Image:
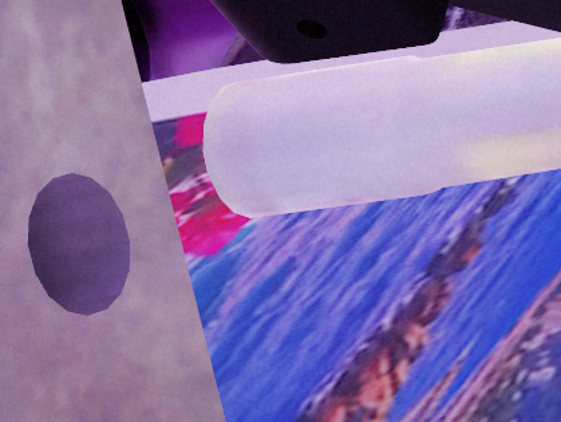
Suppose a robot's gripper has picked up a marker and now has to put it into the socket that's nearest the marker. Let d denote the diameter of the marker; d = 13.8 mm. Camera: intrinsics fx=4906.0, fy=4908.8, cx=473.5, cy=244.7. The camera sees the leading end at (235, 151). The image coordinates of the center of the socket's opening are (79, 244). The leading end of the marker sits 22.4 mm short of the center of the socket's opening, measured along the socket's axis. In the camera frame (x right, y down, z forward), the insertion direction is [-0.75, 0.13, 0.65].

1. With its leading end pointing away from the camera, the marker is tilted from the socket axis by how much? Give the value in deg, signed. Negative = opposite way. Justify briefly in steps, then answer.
If it were straight, the marker would be seen about 47° from end-on
It's seen about 54° from end-on
Its back end leans 54 - 47 = 7° away from the camera, so its leading end points towards the camera
Final answer: -7
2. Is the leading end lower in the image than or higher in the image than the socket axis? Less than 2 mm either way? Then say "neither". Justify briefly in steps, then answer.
Leading end at (235, 151), socket at (79, 244)
Gap along the axis ≈ 22.4 mm
Pushed straight in, it lands at (80, 182)
Its miss has a component of 60.6 px up in the image
Scale that way ≈ 9.63 px/mm
Offset = 60.6 / 9.63 = 6.3 mm
Final answer: higher
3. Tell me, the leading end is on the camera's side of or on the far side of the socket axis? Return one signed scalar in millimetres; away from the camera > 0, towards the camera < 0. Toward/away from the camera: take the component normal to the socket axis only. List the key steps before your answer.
Leading end at (235, 151), socket at (79, 244)
Gap along the axis ≈ 22.4 mm
Pushed straight in, it lands at (80, 182)
Its miss has a component of 12.8 px away from the camera
Scale that way ≈ 6.83 px/mm
Offset = 12.8 / 6.83 = 1.9 mm
Final answer: 1.9
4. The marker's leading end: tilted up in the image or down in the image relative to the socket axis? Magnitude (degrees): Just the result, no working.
up, 2°
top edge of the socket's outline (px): (65, 173)
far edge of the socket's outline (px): (129, 234)
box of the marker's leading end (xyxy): [194, 84, 275, 217]
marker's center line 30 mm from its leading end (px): (480, 113)
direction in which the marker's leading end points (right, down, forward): [-0.83, 0.11, 0.55]
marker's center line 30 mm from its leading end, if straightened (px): (456, 107)
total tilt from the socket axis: 7°
